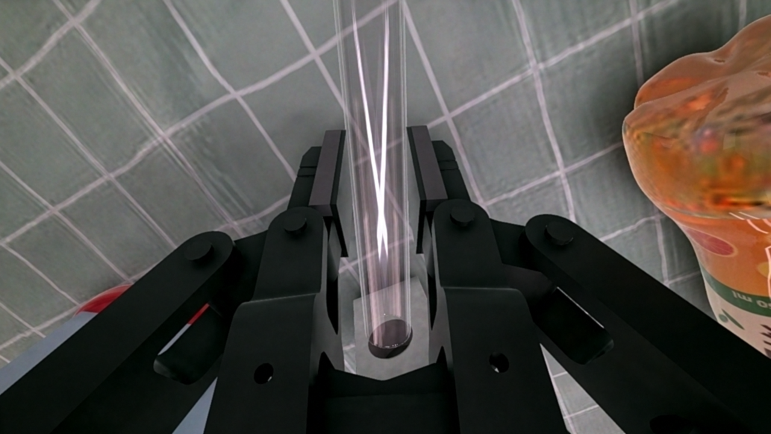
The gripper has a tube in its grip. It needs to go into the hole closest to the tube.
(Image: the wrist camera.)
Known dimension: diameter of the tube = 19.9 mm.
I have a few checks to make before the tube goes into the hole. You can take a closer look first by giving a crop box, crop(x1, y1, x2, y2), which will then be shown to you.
crop(230, 160, 460, 390)
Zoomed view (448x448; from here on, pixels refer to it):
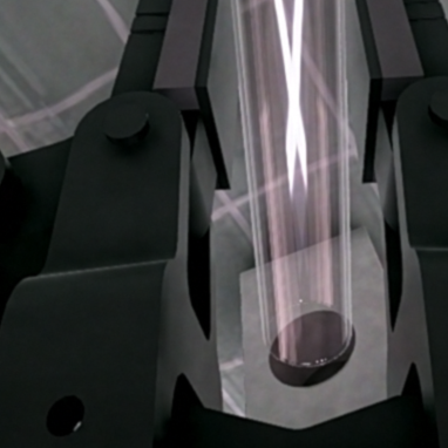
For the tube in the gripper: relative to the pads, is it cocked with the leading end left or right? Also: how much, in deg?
0°
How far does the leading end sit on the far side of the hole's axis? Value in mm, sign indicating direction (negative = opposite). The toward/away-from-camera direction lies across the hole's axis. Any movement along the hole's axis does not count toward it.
0
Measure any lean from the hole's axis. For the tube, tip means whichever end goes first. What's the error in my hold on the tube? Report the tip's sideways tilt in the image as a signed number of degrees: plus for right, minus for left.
-17°
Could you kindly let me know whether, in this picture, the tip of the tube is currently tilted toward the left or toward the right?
The tip is tilted toward the left.
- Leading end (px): (307, 332)
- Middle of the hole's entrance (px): (311, 346)
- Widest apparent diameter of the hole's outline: 93 px
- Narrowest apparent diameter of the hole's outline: 69 px
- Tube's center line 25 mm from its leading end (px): (301, 239)
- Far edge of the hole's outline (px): (298, 317)
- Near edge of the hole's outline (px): (327, 379)
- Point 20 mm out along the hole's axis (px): (280, 281)
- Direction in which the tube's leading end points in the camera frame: [0.05, 0.93, 0.37]
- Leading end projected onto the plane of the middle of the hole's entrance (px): (312, 344)
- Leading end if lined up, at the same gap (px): (306, 334)
